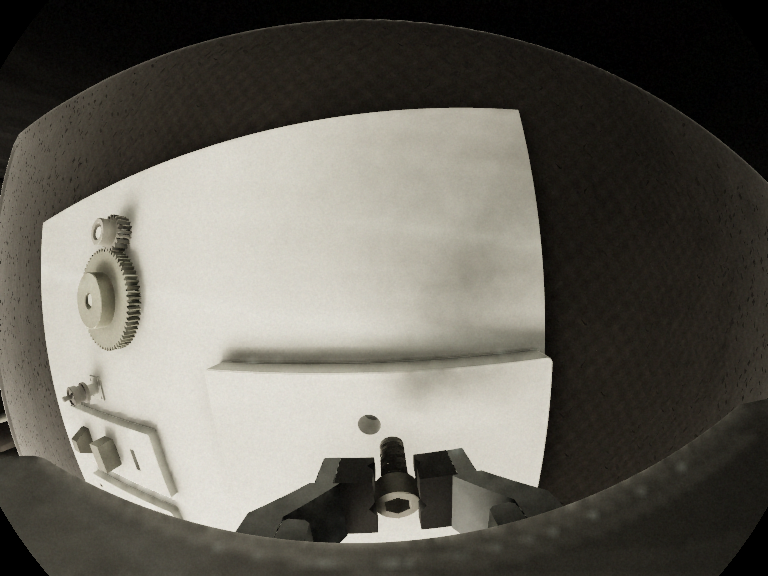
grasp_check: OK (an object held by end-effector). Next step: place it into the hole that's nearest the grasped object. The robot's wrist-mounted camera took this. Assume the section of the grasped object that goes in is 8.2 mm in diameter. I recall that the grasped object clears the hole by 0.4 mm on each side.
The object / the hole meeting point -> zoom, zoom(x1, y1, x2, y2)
zoom(320, 370, 470, 520)
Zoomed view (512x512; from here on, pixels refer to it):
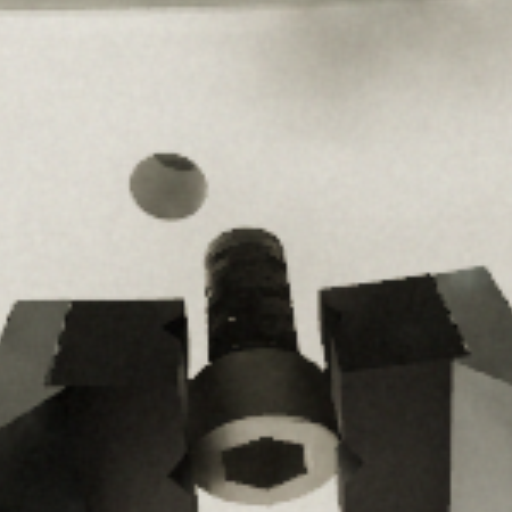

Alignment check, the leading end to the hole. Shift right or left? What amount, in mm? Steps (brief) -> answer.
Leading end at (243, 253), hole at (168, 187)
Gap along the axis ≈ 16.2 mm
Pushed straight in, it lands at (251, 184)
Its miss has a component of 81.3 px right
Scale that way ≈ 8.6 px/mm
Offset = 81.3 / 8.6 = 9.5 mm
Answer: Left, 9.5 mm

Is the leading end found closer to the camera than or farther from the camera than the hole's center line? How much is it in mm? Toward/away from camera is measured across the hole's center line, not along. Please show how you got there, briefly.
Leading end at (243, 253), hole at (168, 187)
Gap along the axis ≈ 16.2 mm
Pushed straight in, it lands at (251, 184)
Its miss has a component of 17.9 px closer to the camera
Scale that way ≈ 7.4 px/mm
Offset = 17.9 / 7.4 = 2.4 mm
Answer: Closer, 2.4 mm

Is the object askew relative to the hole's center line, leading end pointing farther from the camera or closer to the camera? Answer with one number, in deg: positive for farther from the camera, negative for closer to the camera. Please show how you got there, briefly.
Leading end at (243, 253)
20 mm back along its center line: (258, 393)
If it were straight, that would be at (229, 367)
The difference has a component of 24.3 px farther from the camera
At about 8.75 px/mm, that's 24.3 / 8.75 = 2.8 mm
Its rear end leans asin(2.8 / 20) = 8° that way, so its leading end points closer to the camera
Answer: -8

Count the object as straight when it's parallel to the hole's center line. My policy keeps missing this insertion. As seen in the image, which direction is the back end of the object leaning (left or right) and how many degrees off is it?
Right, 8 degrees

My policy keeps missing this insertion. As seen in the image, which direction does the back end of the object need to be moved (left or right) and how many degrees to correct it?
Left, 8 degrees

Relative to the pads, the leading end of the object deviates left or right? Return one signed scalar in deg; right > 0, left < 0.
-1

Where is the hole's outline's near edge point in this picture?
(174, 154)

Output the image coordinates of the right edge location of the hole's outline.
(206, 194)

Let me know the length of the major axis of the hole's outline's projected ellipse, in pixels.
77 px

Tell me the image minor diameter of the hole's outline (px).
66 px

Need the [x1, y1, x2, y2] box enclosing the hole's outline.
[130, 153, 206, 219]

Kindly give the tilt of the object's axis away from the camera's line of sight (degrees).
40°

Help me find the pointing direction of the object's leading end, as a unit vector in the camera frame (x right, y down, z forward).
[-0.04, -0.18, 0.98]
